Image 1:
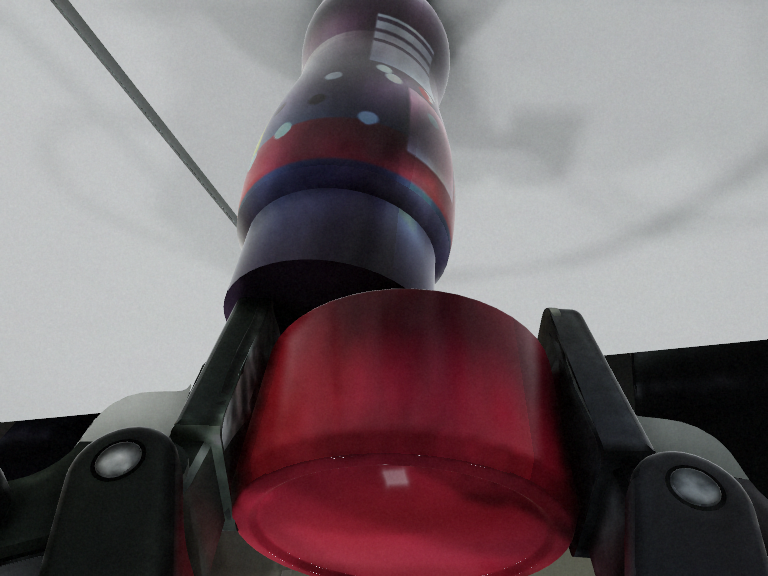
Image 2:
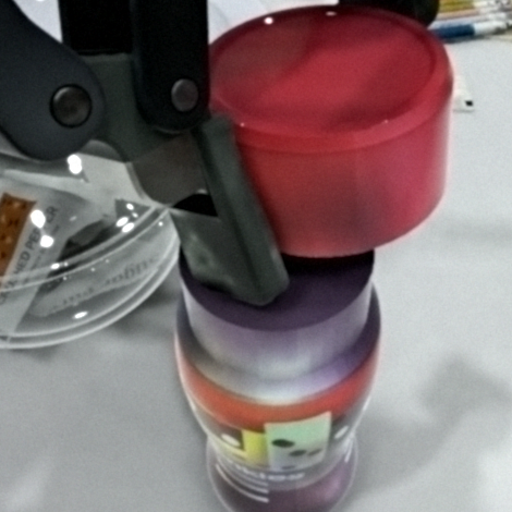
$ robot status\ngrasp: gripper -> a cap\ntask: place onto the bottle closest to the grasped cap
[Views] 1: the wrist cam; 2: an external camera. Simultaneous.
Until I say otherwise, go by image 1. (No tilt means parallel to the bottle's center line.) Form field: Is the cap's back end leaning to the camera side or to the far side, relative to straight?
The back end leans 8° to the camera side.
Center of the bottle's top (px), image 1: [328, 328]
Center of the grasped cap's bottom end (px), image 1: [406, 386]
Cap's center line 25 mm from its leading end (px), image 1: [398, 523]
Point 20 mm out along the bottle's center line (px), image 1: [310, 422]
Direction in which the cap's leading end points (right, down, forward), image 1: [0.08, -0.69, 0.72]
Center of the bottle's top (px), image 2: [277, 248]
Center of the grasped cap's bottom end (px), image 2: [330, 172]
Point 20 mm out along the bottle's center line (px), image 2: [275, 181]
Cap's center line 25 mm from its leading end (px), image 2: [321, 69]
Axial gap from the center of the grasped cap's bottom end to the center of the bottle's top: 11.3 mm
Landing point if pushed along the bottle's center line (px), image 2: [328, 208]
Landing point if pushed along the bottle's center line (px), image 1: [409, 335]

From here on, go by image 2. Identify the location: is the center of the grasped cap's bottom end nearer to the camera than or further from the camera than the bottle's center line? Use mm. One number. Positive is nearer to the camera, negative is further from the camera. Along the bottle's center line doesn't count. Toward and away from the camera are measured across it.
-12.0

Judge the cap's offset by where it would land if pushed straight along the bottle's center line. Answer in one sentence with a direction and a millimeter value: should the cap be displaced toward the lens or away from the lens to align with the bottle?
It should be displaced 12.0 mm toward the lens.
